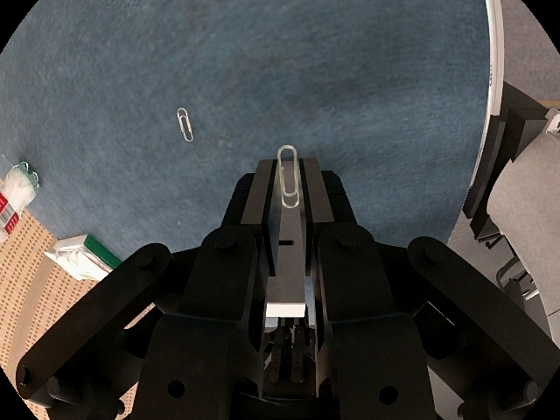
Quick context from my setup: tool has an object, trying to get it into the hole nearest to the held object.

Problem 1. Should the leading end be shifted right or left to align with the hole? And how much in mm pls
Left, 4.7 mm
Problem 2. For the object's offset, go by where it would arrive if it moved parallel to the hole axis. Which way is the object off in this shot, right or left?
It's off to the right.
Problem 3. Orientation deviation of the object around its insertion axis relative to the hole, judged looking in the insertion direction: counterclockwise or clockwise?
counterclockwise
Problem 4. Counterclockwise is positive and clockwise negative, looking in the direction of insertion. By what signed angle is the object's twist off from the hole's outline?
+11°
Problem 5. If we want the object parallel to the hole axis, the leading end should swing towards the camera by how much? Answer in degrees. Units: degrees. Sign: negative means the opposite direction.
-8
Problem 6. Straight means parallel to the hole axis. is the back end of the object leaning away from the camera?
yes
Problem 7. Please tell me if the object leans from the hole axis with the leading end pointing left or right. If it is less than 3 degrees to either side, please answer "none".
none
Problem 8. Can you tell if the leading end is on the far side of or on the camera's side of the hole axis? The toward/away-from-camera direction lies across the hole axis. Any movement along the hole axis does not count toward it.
Camera's side
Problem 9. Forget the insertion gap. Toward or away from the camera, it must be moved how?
Away from the camera
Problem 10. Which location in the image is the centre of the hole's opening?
(283, 242)
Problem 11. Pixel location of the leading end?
(291, 207)
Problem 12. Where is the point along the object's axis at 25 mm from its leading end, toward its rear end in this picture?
(288, 154)
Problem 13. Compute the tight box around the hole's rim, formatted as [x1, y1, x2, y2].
[273, 240, 293, 245]
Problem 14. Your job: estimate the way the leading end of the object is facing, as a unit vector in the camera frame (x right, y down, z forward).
[0.07, 0.78, 0.63]
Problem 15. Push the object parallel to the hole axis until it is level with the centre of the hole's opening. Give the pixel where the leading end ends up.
(292, 245)
